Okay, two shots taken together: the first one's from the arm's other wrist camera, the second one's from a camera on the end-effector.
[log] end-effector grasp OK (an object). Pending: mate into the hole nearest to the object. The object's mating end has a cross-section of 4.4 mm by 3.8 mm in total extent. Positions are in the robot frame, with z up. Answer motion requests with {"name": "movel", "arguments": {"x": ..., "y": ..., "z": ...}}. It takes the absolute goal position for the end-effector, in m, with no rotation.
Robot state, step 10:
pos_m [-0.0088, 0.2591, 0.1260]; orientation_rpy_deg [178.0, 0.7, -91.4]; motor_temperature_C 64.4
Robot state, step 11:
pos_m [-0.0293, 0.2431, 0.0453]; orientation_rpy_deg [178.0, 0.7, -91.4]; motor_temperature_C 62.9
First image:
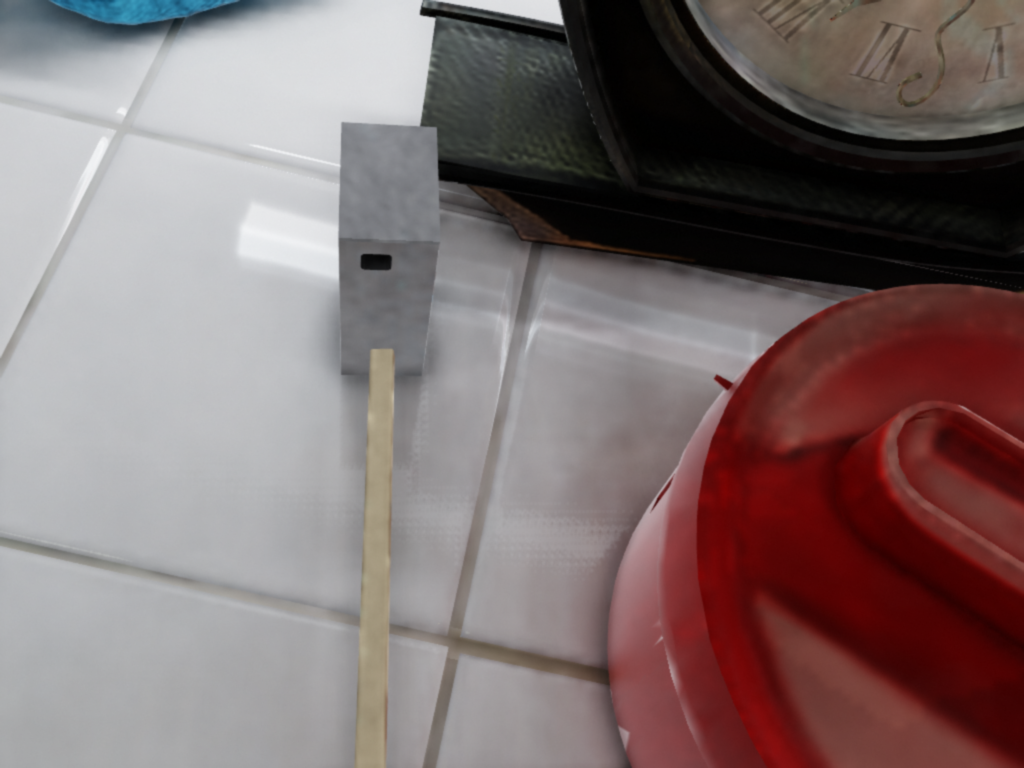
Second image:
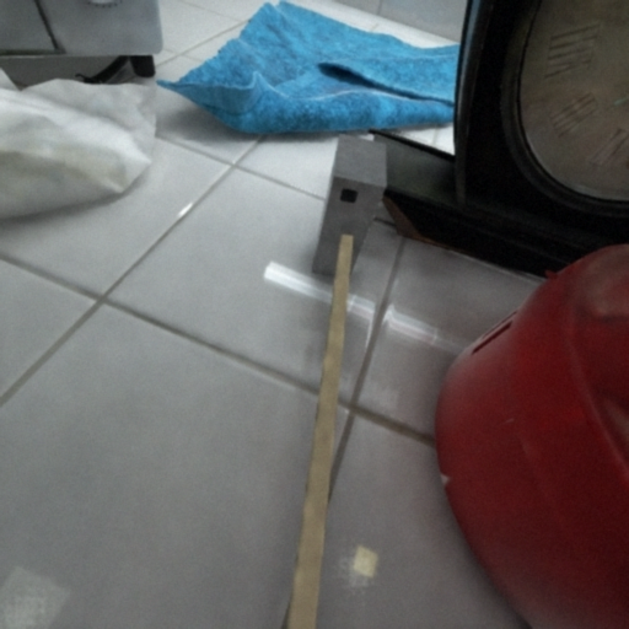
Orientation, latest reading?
[178.0, 0.7, -91.4]
